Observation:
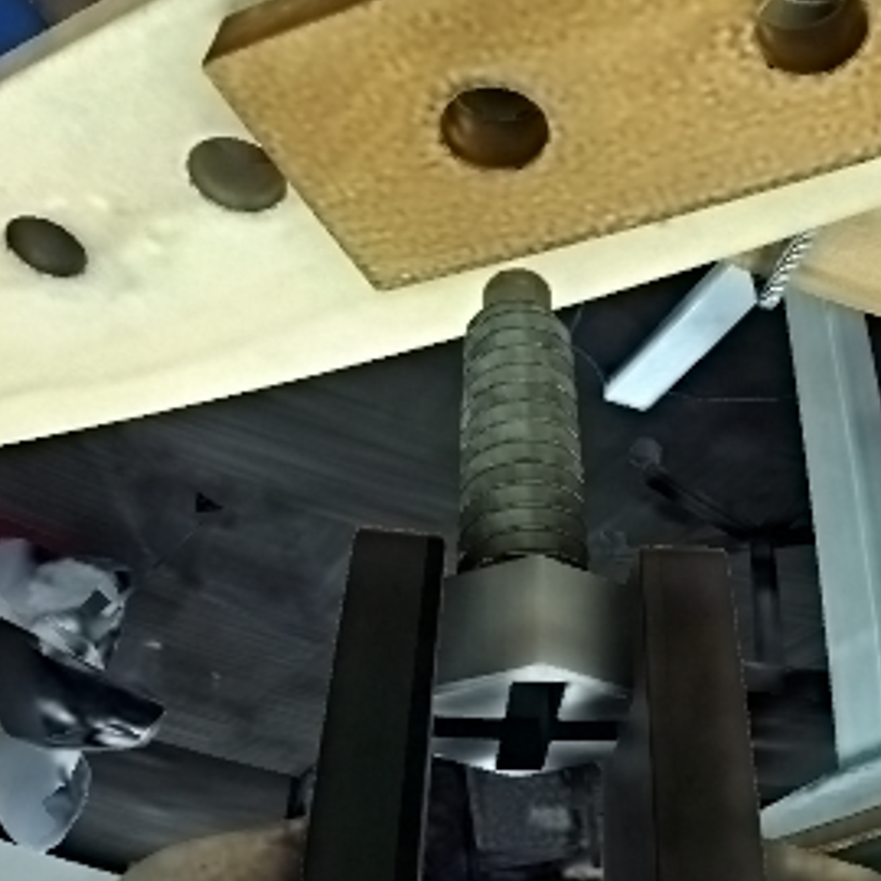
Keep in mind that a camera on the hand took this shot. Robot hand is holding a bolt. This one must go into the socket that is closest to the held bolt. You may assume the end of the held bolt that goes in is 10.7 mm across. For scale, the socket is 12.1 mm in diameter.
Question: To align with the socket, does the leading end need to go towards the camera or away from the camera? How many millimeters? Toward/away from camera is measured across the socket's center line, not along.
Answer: Towards, 10 mm

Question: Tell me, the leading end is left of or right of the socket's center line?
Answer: Right

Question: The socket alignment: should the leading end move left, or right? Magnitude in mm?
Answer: Left, 4 mm

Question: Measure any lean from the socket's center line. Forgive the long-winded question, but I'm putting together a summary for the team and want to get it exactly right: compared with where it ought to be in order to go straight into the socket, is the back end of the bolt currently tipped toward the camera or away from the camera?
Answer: Toward

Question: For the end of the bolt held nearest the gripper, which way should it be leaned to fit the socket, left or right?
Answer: left

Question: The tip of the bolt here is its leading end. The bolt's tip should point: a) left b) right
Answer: b
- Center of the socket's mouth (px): (494, 131)
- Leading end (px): (516, 291)
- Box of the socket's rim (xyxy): [439, 89, 548, 170]
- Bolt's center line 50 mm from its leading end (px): (527, 715)
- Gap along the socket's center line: 14 mm
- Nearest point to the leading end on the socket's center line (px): (483, 226)
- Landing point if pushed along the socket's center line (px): (523, 197)
